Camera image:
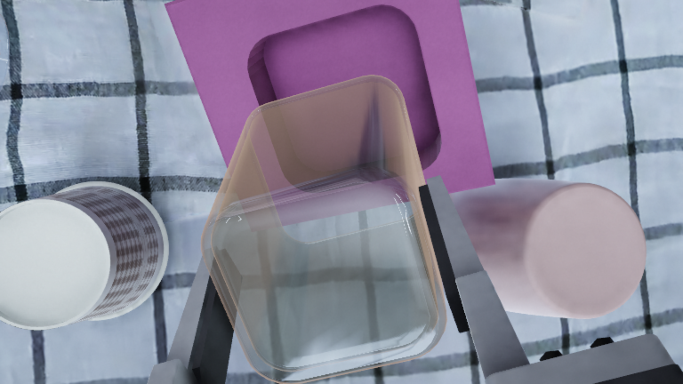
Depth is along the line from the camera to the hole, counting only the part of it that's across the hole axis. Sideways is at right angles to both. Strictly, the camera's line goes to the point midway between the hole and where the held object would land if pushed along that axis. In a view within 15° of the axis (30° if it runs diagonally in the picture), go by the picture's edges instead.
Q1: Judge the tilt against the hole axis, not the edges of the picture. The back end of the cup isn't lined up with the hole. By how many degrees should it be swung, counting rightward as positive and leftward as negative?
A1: -6°

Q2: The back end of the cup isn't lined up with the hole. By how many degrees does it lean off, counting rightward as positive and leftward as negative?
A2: +6°

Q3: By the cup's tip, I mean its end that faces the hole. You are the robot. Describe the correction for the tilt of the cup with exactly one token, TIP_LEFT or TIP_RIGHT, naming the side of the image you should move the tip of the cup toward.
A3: TIP_RIGHT

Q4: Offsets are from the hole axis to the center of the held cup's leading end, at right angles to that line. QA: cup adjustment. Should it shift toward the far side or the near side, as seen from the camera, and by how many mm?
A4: Near side, 19.7 mm

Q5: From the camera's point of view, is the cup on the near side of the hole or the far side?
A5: The far side.

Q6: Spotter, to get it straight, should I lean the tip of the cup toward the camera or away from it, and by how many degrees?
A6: Toward the camera, 4°
